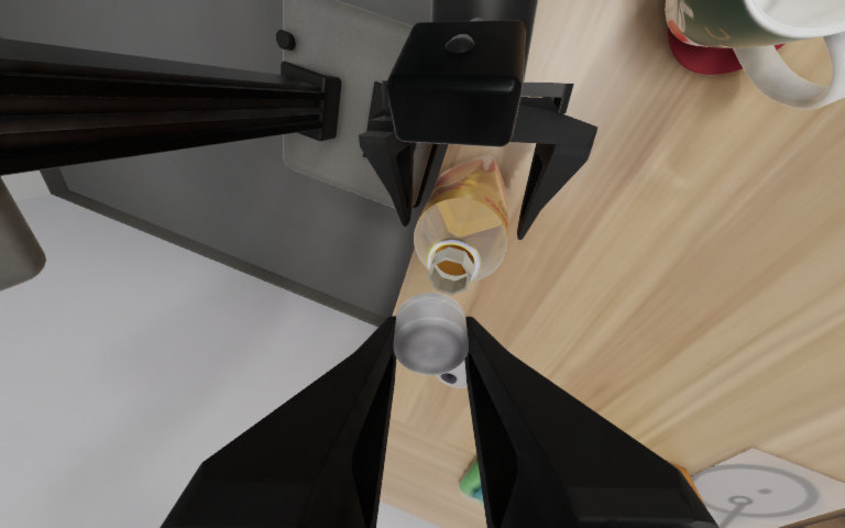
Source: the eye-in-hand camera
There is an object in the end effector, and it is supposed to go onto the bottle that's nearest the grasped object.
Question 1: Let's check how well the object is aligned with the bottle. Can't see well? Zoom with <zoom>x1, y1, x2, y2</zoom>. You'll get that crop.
<zoom>370, 230, 510, 370</zoom>
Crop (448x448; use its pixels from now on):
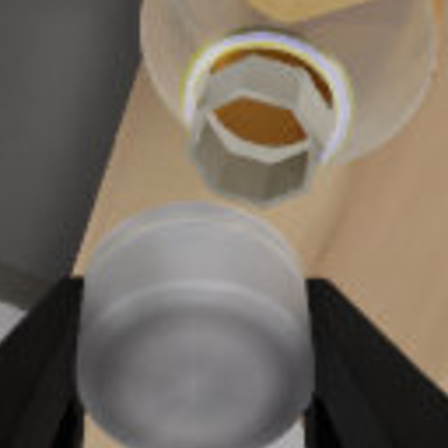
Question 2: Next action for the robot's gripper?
Tilt the object's rear end 11.6° to the left and 5.6° further from the camera, pivoting on its leading end. Shift the object 2.3 mm to the right. Then push it straight on.
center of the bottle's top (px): [252, 151]
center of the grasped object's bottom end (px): [193, 296]
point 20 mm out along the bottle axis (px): [232, 222]
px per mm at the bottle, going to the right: 6.0
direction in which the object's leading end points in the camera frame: [0.02, -0.46, 0.89]
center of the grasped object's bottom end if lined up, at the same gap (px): [210, 301]
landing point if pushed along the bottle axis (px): [239, 147]
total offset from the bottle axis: 2.3 mm
